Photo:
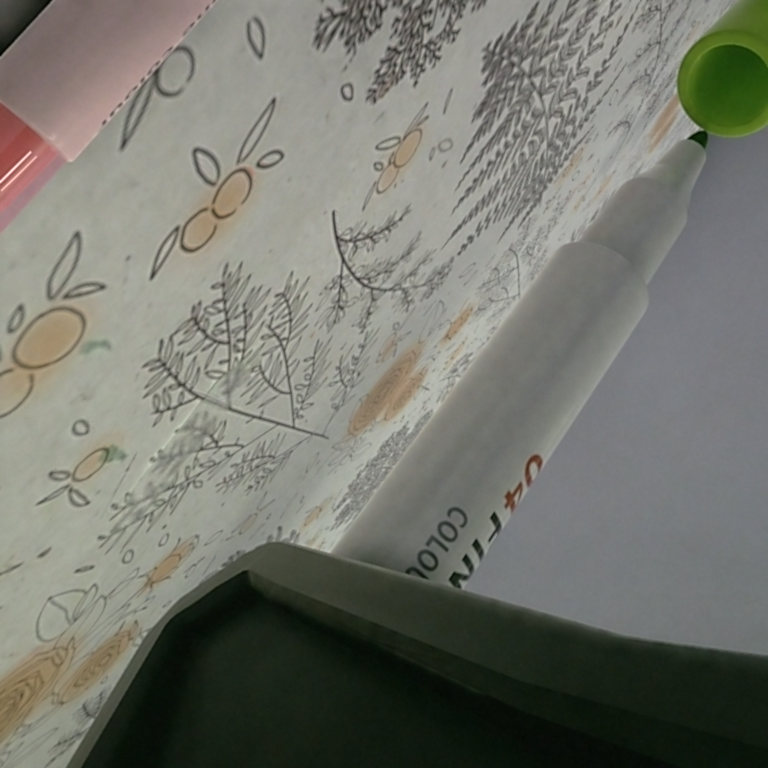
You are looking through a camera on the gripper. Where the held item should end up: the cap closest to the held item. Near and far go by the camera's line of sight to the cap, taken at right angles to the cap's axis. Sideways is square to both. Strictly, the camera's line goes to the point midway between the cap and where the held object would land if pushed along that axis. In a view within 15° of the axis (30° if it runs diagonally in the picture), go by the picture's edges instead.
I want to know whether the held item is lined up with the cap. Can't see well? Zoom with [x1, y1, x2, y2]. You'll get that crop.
[368, 0, 768, 400]
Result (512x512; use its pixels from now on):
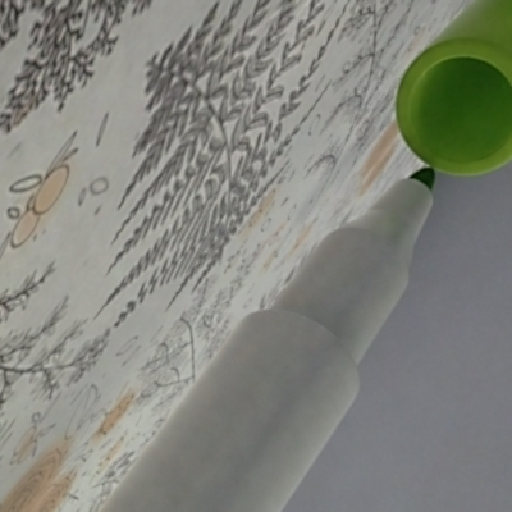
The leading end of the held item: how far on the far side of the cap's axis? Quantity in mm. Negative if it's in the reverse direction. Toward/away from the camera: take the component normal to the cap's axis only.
5.1
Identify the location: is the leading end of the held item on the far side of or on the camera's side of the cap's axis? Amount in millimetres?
5.1 mm to the far side
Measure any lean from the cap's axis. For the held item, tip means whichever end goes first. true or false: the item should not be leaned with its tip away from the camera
false
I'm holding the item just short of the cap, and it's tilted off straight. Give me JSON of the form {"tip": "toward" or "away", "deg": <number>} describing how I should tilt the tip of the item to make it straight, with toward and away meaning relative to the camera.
{"tip": "away", "deg": 9}
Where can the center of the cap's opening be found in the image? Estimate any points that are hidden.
[461, 110]
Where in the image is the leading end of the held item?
[430, 169]
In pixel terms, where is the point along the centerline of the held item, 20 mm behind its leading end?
[318, 329]
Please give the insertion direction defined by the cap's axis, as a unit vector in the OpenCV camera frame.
[0.61, -0.60, 0.52]
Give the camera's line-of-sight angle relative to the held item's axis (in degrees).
42
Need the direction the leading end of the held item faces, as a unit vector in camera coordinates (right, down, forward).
[0.57, -0.72, 0.38]
